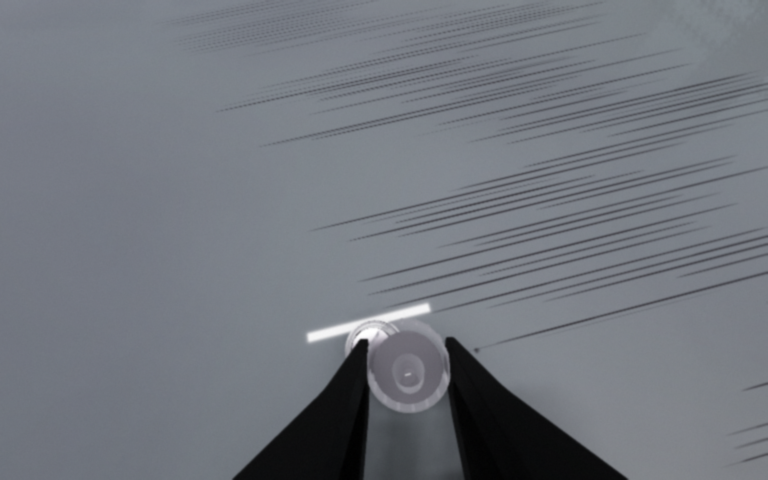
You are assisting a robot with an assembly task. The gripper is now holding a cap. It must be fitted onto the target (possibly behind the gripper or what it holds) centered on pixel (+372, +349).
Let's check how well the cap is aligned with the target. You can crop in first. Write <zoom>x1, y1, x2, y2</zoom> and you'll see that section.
<zoom>300, 260, 490, 450</zoom>
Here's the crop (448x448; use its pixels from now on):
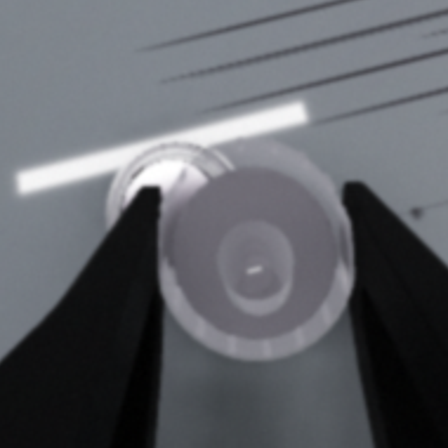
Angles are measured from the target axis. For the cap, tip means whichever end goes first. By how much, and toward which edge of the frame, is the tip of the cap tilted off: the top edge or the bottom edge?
18° toward the top edge
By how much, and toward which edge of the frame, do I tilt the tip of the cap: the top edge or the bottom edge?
18° toward the bottom edge
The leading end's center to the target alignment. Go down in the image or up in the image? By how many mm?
3.9 mm up
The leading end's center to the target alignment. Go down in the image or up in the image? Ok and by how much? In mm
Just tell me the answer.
3.9 mm up
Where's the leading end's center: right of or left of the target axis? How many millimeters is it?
15.6 mm right
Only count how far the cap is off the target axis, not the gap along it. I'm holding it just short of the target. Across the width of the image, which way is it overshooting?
To the right.
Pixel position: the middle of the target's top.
(170, 211)
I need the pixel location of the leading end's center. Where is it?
(251, 230)
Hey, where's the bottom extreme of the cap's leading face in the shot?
(253, 330)
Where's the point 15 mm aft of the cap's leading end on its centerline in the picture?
(256, 265)
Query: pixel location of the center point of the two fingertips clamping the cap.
(252, 213)
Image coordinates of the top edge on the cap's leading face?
(249, 133)
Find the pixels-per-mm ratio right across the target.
5.0
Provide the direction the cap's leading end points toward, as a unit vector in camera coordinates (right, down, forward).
[0.04, 0.10, 0.99]
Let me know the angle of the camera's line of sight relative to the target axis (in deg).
6
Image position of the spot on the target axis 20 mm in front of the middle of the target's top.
(158, 206)
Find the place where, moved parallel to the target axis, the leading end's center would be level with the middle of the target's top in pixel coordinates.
(249, 232)
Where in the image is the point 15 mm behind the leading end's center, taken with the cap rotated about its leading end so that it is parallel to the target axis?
(253, 229)
